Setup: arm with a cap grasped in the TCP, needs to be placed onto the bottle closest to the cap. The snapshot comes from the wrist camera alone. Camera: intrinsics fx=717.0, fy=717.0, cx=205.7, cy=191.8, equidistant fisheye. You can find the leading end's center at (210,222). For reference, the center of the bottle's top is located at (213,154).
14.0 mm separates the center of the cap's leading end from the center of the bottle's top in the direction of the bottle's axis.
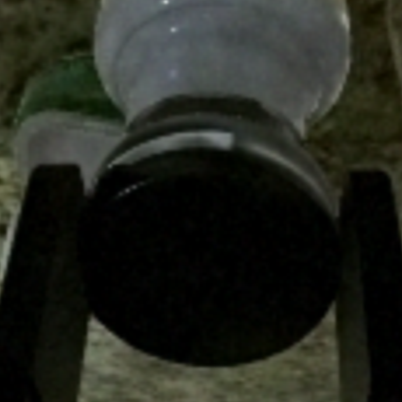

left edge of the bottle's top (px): (121,148)
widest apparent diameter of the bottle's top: 184 px
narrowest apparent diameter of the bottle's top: 114 px
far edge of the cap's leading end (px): (202,311)
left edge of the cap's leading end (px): (87,211)
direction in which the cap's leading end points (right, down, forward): [0.06, -0.56, 0.82]
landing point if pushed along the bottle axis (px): (215,153)
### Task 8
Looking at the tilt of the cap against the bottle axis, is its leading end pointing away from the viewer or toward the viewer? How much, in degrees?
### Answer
away, 20°
